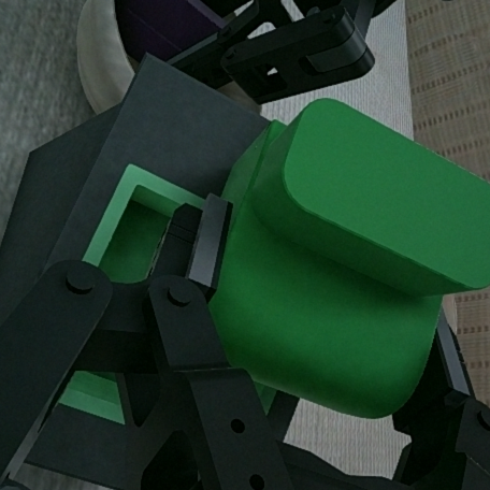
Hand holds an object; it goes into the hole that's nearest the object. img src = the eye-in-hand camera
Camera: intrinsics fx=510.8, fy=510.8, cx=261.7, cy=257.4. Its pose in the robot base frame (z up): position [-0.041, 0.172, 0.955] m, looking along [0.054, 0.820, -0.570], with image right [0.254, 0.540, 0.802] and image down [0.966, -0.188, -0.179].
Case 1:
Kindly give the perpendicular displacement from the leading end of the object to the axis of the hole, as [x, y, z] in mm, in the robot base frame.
[0.9, -25.7, -19.6]
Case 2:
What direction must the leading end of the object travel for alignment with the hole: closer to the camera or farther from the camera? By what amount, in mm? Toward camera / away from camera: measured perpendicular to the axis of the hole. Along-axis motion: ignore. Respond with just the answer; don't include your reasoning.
closer, 28.1 mm
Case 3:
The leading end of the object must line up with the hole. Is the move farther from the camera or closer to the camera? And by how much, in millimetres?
closer, 28.1 mm
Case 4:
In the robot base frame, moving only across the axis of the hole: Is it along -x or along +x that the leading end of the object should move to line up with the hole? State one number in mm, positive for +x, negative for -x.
0.9
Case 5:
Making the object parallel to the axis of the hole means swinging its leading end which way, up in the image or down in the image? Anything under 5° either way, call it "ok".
up
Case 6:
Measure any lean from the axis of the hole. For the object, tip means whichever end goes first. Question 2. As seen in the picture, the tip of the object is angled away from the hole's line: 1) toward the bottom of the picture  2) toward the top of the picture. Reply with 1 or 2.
1
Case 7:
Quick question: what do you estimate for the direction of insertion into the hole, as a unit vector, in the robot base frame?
[0.00, 0.61, -0.79]
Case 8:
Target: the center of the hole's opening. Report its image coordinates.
(189, 318)
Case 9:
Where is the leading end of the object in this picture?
(288, 288)
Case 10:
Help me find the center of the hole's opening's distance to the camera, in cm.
16.5 cm
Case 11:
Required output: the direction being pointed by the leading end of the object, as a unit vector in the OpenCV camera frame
[-0.33, 0.17, 0.93]
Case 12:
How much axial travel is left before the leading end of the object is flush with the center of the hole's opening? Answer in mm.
Unclear from nearly end-on: about 0 to 10 mm. A look from the side would help.
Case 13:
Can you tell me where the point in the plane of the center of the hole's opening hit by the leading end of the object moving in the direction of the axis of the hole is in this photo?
(280, 287)
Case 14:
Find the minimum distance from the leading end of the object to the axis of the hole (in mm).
32.3 mm
